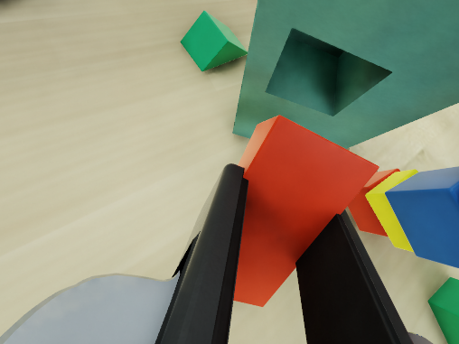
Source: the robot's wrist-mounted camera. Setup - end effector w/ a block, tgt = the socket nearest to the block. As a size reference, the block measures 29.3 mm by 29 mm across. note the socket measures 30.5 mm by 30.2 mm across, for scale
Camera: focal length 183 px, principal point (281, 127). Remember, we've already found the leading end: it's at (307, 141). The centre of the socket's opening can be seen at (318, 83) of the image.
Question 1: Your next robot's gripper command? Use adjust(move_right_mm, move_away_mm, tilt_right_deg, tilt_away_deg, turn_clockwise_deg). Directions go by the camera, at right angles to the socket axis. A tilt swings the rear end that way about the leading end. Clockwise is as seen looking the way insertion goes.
adjust(0.6, -3.8, 14, -13, -5)
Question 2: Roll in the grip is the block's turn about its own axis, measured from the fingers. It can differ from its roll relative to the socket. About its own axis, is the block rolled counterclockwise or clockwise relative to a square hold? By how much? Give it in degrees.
counterclockwise, 1°
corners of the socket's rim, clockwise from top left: (291, 27), (393, 72), (333, 116), (264, 92)
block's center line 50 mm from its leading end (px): (235, 314)
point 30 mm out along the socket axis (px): (305, 172)
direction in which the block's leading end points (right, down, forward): [0.40, -0.90, 0.17]
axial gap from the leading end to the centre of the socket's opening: 1.95 cm
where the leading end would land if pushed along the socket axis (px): (315, 90)
